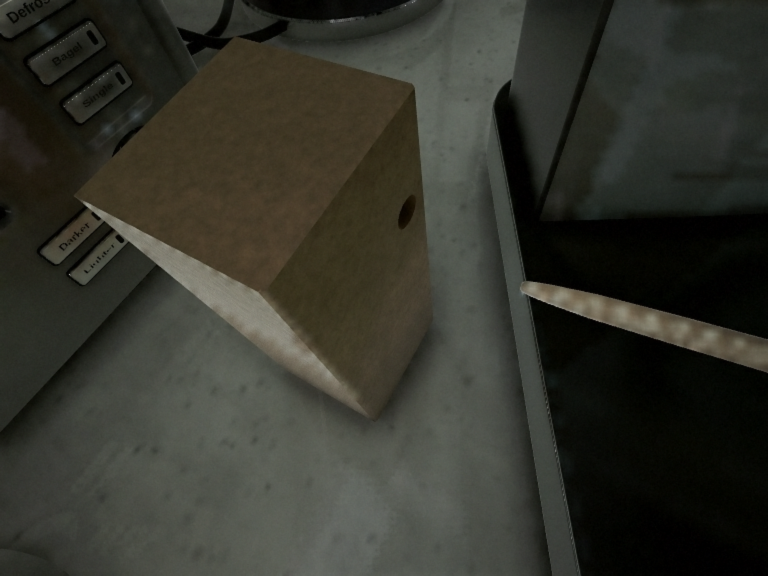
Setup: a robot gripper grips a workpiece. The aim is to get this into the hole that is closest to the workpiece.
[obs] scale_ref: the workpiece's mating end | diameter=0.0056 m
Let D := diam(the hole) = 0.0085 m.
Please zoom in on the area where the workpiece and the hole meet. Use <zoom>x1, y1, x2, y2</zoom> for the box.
<zoom>350, 110, 670, 430</zoom>
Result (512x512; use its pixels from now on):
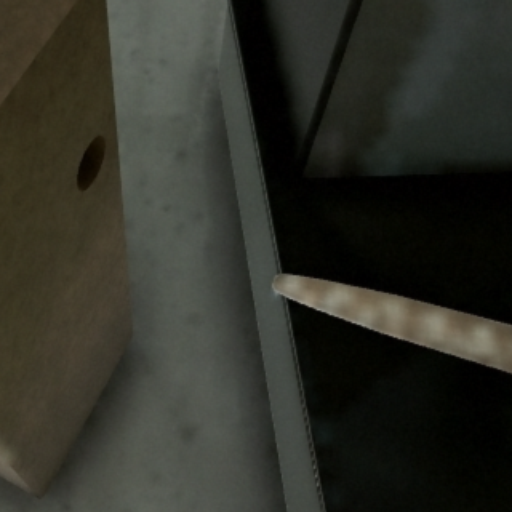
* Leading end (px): (273, 281)
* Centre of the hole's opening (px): (91, 163)
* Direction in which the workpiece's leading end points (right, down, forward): [-0.88, -0.29, 0.38]
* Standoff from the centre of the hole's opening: 30 mm
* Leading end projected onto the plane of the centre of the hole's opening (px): (82, 203)
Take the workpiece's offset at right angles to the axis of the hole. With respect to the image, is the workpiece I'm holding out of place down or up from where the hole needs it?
down
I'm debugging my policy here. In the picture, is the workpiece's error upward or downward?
Downward
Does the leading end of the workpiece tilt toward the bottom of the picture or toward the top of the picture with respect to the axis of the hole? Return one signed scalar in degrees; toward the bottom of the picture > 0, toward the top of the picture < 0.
7
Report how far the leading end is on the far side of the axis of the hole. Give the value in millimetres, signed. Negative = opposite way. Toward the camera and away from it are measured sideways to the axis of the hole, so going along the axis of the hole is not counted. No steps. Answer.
3
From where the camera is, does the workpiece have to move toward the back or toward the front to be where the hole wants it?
front
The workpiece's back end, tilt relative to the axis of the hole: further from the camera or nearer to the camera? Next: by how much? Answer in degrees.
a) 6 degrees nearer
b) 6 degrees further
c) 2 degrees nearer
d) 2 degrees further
c
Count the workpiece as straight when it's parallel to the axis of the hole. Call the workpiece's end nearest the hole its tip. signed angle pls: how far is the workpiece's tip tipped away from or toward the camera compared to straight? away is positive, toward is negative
+2°
